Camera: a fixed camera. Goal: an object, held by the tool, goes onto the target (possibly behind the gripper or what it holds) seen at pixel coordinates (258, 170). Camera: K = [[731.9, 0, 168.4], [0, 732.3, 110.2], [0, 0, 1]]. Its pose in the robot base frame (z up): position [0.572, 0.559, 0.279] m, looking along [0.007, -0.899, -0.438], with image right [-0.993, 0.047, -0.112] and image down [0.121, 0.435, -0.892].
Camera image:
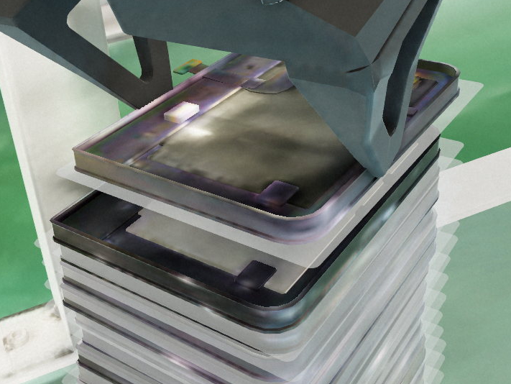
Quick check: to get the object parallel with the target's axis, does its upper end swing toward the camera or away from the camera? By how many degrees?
1° toward
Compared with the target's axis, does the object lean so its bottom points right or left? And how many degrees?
0°
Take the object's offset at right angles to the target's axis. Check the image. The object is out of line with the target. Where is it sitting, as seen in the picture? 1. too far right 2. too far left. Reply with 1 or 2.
1
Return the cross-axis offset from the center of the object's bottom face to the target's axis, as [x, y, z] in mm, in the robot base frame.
[10.0, 10.8, 0.0]
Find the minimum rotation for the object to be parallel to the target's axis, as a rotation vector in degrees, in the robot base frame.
[-1, 0, 0]
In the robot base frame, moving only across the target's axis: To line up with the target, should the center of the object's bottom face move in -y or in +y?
+y
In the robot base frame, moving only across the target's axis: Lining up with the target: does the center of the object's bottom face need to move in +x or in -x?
+x
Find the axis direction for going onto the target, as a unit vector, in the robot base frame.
[0.00, 0.00, -1.00]
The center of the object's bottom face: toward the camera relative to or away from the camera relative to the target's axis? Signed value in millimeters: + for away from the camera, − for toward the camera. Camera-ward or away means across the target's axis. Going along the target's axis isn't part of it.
12.1
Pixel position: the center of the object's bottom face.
(279, 126)
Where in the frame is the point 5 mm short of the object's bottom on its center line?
(279, 114)
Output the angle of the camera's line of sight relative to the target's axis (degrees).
59
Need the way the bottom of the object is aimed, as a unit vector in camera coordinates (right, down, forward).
[0.11, 0.90, 0.43]
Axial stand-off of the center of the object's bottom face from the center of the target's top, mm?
10.7 mm
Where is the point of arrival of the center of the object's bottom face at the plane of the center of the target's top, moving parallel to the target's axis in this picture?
(281, 152)
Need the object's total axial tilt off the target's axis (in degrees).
1
